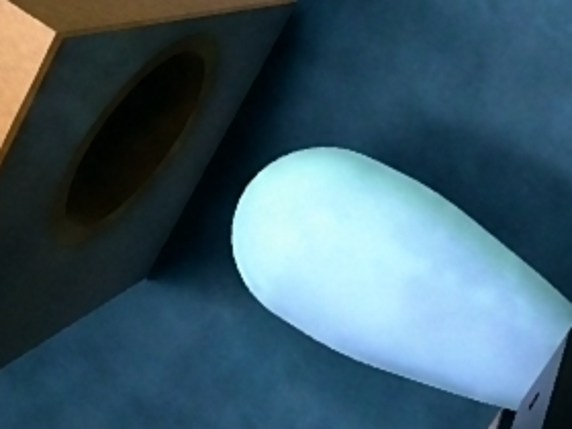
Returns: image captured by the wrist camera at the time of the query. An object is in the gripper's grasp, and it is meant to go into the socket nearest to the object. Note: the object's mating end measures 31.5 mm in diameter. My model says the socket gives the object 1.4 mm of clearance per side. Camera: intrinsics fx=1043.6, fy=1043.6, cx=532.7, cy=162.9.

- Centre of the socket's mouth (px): [139, 139]
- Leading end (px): [245, 192]
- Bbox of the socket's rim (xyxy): [65, 50, 205, 226]
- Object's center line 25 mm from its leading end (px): [376, 264]
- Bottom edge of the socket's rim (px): [75, 226]
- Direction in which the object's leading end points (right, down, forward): [-0.86, -0.49, -0.12]
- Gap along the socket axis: 18 mm
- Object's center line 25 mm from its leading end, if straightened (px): [370, 272]
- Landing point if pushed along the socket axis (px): [154, 133]

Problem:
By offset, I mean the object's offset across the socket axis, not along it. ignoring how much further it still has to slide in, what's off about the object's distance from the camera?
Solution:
it's too far

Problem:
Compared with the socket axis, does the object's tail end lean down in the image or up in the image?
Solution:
Up

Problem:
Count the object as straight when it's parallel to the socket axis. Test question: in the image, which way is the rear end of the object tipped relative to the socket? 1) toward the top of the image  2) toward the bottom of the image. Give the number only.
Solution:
1

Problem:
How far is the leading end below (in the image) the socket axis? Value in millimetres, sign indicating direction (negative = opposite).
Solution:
-2

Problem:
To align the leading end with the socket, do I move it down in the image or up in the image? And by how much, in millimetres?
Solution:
Down, 2 mm

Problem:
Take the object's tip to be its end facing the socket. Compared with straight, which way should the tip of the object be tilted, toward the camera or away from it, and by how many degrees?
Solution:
Away from the camera, 6°

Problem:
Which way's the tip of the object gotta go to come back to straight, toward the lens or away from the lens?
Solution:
Away
